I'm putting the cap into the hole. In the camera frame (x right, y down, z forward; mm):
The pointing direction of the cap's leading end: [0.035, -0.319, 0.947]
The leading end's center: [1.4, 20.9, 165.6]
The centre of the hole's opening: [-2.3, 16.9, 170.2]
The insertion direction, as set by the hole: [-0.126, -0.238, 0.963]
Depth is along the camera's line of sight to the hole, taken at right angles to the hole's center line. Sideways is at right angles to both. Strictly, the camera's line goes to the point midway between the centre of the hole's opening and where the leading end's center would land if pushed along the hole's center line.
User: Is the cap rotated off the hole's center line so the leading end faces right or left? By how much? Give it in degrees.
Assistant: right, 10°
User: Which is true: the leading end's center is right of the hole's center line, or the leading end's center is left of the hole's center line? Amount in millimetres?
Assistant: right, 2.0 mm
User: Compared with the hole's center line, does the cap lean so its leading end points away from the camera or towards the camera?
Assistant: towards
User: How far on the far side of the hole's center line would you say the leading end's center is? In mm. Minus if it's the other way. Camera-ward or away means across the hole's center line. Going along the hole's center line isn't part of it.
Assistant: 3.7
